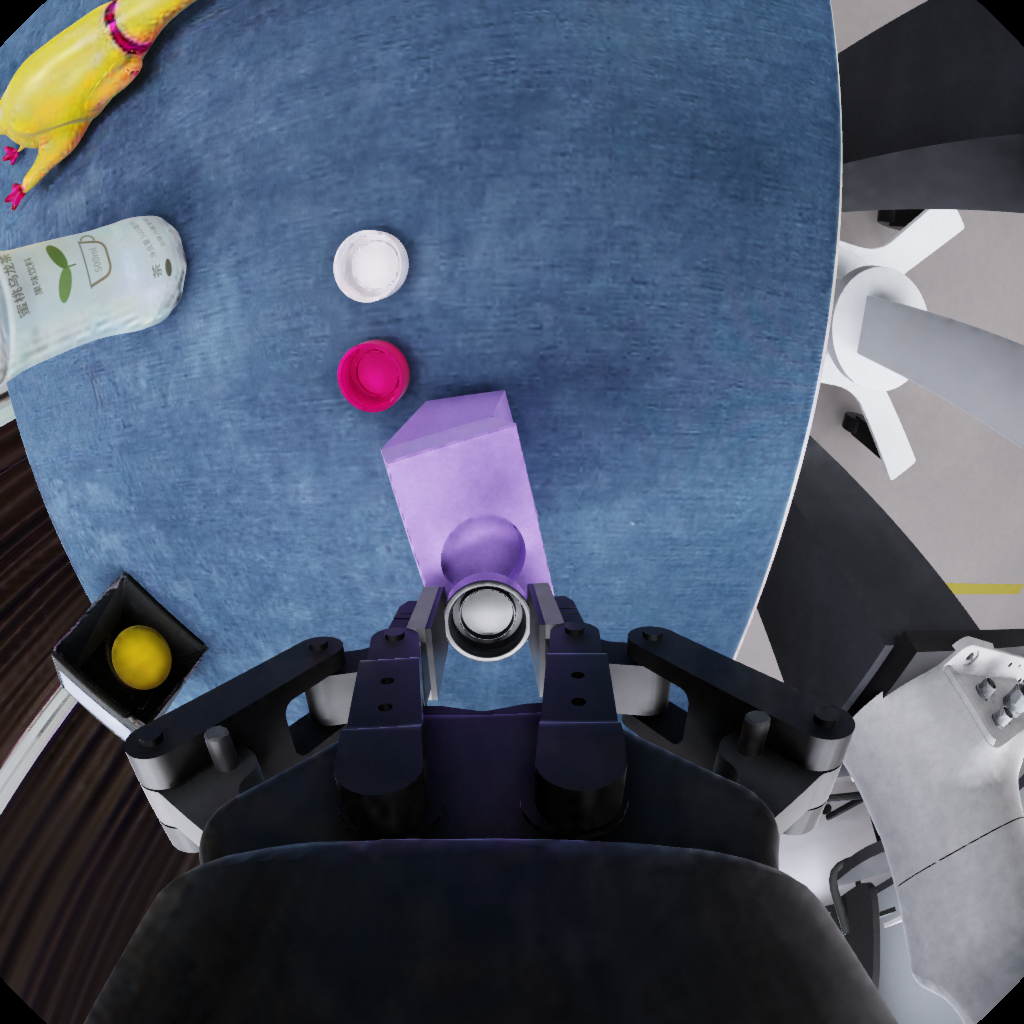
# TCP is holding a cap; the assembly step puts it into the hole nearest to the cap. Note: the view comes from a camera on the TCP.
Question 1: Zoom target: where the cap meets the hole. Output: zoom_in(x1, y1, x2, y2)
zoom_in(310, 460, 560, 710)
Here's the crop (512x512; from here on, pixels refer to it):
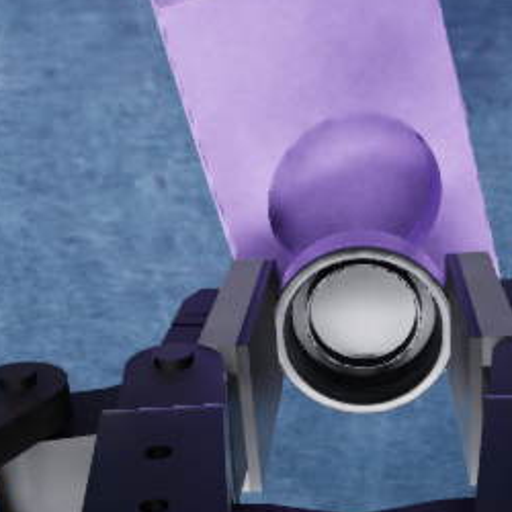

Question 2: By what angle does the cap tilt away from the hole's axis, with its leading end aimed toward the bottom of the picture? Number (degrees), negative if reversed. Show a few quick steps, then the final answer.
Leading end at x=363, y=309
10 mm back along its center line: x=363, y=333
If it were straight, that would be at x=380, y=336
The difference has a component of 4.6 px toward the top of the picture
At about 5.5 px/mm, that's 4.6 / 5.5 = 0.8 mm
Its back end leans asin(0.8 / 10) = 5° that way, so its leading end points toward the bottom of the picture
So: 5

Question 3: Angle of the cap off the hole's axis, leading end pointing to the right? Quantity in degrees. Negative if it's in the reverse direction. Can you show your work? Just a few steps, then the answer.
Leading end at x=363, y=309
10 mm back along its center line: x=363, y=333
If it were straight, that would be at x=380, y=336
The difference has a component of 16.5 px to the left
At about 6.14 px/mm, that's 16.5 / 6.14 = 2.7 mm
Its back end leans asin(2.7 / 10) = 16° that way, so its leading end points to the right
So: 16

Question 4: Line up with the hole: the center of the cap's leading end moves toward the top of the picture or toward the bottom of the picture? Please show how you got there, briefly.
Leading end at x=363, y=309, hole at x=356, y=199
Gap along the axis ≈ 4.7 mm
Pushed straight in, it lands at x=355, y=297
Its miss has a component of 97.3 px toward the bottom of the picture
Scale that way ≈ 5.42 px/mm
Offset = 97.3 / 5.42 = 18.0 mm
So: Up
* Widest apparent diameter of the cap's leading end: 173 px
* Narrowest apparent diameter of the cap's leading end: 158 px
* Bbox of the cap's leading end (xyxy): [276, 227, 449, 385]
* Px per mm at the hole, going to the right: 5.9
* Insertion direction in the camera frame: [-0.32, -0.25, 0.91]
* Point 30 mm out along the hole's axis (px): x=415, y=272
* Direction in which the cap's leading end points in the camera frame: [-0.05, -0.18, 0.98]
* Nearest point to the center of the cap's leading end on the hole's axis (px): x=364, y=209
